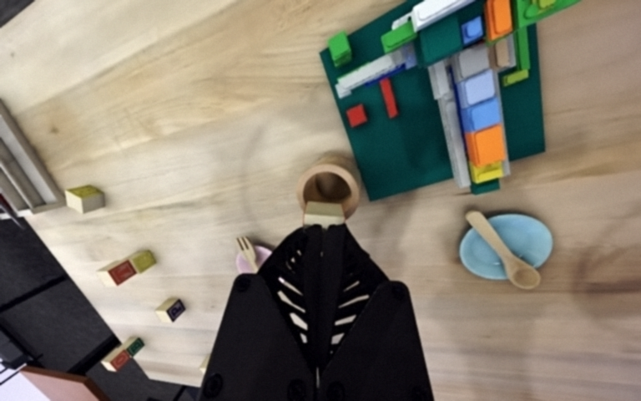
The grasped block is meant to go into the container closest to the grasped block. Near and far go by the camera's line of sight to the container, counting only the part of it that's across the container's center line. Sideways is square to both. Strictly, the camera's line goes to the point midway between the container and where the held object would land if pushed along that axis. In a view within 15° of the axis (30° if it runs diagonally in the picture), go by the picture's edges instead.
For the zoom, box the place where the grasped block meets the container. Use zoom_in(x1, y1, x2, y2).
zoom_in(270, 150, 390, 270)
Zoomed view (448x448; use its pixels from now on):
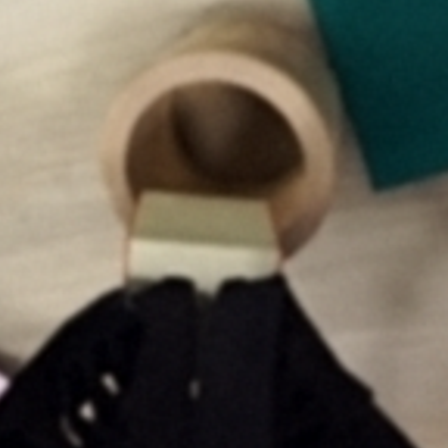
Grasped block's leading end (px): (200,254)
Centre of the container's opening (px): (212,171)
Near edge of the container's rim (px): (252,90)
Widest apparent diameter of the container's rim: 184 px
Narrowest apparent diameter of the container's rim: 170 px
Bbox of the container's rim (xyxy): [125, 80, 305, 253]
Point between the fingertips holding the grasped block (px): (200,271)
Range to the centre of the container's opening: 17.2 cm
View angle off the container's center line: 22°
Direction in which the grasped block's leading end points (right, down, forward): [0.02, -0.31, 0.95]
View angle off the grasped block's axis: 24°
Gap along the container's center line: 12.2 mm
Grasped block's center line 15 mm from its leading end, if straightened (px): (186,284)
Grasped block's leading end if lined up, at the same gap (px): (202,189)
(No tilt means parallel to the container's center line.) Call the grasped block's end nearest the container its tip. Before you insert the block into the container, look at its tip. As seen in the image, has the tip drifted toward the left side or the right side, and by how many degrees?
The left side, 9 degrees
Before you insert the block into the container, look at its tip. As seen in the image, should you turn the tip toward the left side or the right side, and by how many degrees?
The right side, 9 degrees
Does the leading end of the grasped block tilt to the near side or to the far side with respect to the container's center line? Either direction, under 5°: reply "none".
Far side
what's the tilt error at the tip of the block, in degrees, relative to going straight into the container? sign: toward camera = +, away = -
-7°
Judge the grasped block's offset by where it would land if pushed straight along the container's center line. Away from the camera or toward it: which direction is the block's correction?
Toward the camera.
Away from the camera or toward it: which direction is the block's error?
Away from the camera.
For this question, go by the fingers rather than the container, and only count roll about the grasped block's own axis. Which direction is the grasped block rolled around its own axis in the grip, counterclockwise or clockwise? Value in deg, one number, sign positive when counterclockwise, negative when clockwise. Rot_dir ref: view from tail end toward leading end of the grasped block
-2
